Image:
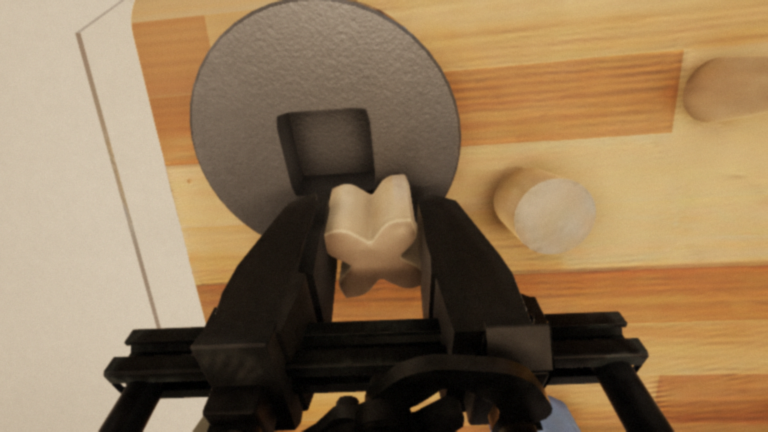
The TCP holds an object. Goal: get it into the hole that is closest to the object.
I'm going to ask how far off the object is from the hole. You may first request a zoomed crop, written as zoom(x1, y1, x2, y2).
zoom(220, 90, 490, 360)
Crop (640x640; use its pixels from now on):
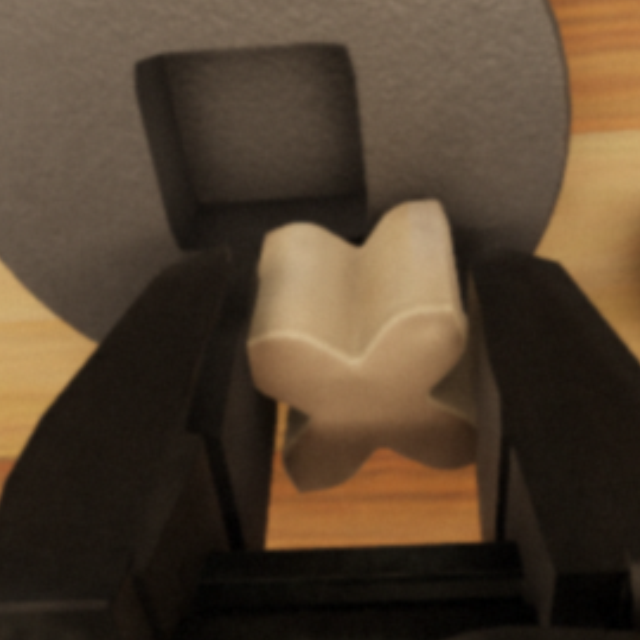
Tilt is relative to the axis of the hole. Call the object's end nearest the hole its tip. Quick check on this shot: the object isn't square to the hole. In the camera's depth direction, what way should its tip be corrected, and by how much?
Away from the camera, 2°
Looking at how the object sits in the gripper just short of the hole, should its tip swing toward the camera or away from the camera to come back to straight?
Its tip should swing 2° away from the camera.
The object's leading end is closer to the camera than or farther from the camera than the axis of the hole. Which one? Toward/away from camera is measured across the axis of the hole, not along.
Farther
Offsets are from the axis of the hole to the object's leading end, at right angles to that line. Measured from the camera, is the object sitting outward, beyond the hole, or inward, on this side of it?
Outward
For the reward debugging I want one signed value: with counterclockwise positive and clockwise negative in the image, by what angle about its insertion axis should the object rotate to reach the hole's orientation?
-8°
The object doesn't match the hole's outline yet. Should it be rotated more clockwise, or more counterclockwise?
It should be rotated more clockwise.
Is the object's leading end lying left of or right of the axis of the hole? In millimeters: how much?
17.5 mm right
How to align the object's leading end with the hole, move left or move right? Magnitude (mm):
17.5 mm left
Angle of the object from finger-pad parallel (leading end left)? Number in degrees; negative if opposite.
0
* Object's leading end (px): (370, 285)
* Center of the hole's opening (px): (257, 153)
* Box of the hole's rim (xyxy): [126, 38, 371, 252]
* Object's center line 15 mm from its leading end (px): (369, 351)
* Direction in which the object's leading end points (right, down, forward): [-0.01, -0.56, 0.83]
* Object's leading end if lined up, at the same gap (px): (255, 160)
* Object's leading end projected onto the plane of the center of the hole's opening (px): (370, 278)
